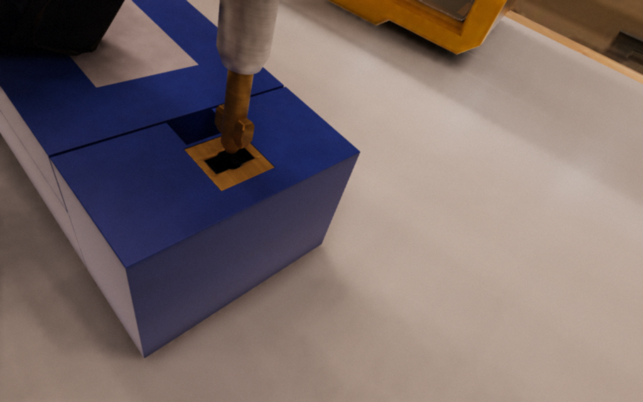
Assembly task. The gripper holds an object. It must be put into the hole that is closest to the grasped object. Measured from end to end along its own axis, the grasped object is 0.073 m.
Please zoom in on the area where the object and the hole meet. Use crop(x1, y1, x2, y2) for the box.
crop(160, 20, 360, 220)
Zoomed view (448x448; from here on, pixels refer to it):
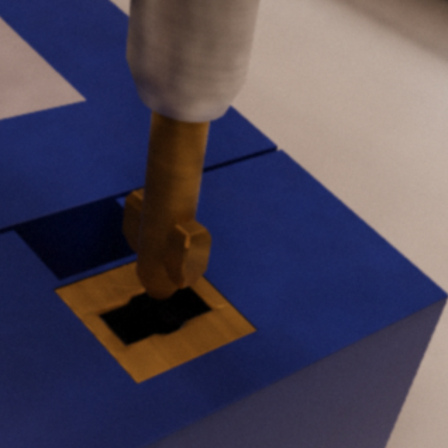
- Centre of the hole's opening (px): [157, 309]
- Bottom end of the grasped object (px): [158, 293]
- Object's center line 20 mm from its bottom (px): [177, 145]
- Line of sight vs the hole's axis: 46 degrees
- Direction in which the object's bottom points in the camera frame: [-0.25, 0.71, 0.66]
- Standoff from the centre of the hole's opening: 3.3 mm
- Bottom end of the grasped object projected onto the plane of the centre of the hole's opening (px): [156, 312]
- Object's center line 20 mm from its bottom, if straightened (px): [173, 154]

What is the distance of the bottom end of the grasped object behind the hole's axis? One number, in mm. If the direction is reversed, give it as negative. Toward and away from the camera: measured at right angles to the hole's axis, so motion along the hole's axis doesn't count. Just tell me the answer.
-0.5

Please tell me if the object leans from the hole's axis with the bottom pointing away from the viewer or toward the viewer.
Toward

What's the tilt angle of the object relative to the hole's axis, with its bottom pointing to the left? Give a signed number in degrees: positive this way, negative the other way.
1

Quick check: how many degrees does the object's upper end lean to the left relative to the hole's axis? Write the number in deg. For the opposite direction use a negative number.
-1
